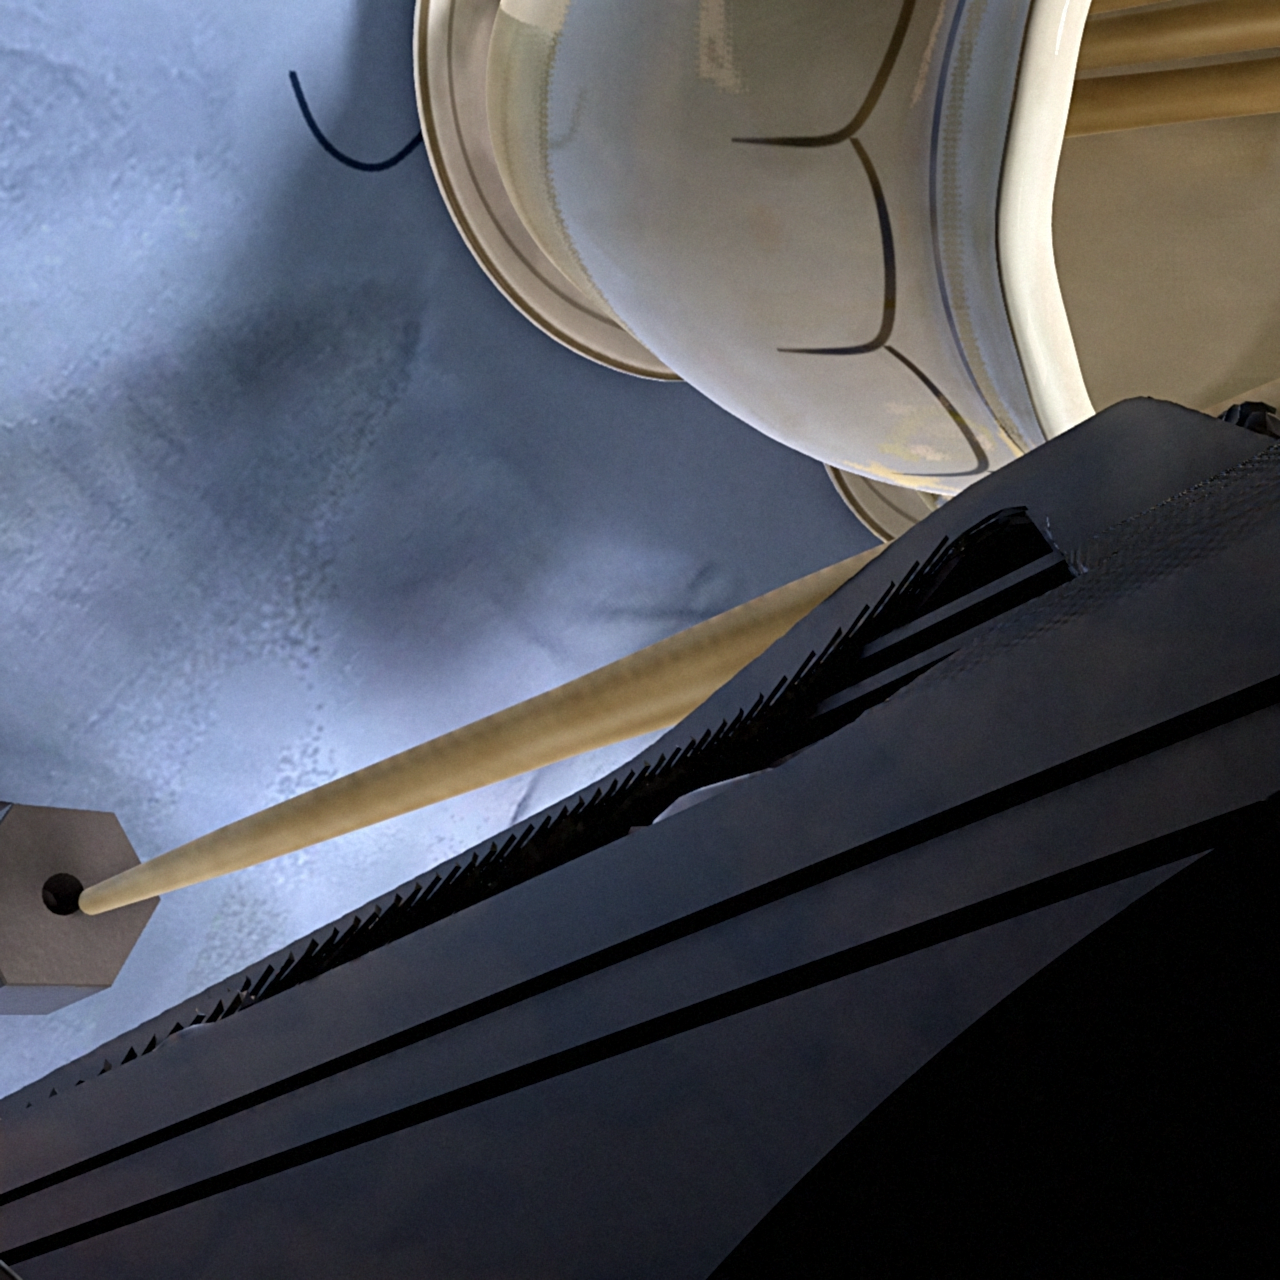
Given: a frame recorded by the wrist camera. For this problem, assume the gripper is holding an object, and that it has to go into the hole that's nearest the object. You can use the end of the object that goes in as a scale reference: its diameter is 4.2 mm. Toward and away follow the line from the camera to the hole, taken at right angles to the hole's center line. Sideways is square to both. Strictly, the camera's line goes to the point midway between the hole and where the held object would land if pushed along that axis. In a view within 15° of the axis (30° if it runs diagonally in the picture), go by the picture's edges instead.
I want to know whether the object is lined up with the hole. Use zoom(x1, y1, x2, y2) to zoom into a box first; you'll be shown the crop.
zoom(30, 830, 180, 980)
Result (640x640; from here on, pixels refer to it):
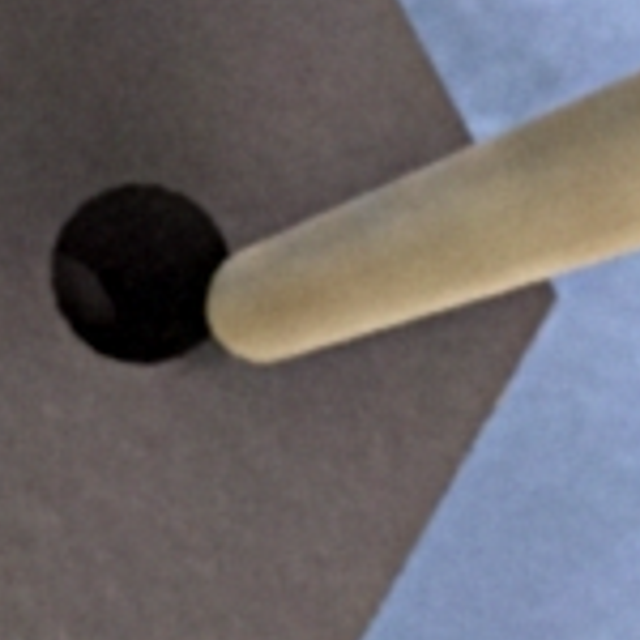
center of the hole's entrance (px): (142, 273)
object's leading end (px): (249, 309)
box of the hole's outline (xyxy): [49, 183, 232, 365]
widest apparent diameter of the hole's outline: 185 px
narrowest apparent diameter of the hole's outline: 178 px
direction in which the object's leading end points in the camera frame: [-0.63, 0.26, 0.73]
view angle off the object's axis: 21.0°
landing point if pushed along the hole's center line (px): (184, 344)

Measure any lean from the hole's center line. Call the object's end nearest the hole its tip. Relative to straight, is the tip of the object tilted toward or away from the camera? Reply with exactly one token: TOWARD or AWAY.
AWAY

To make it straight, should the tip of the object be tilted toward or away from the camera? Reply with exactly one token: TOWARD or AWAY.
TOWARD

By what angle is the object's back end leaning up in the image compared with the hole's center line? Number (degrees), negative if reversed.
-2.8
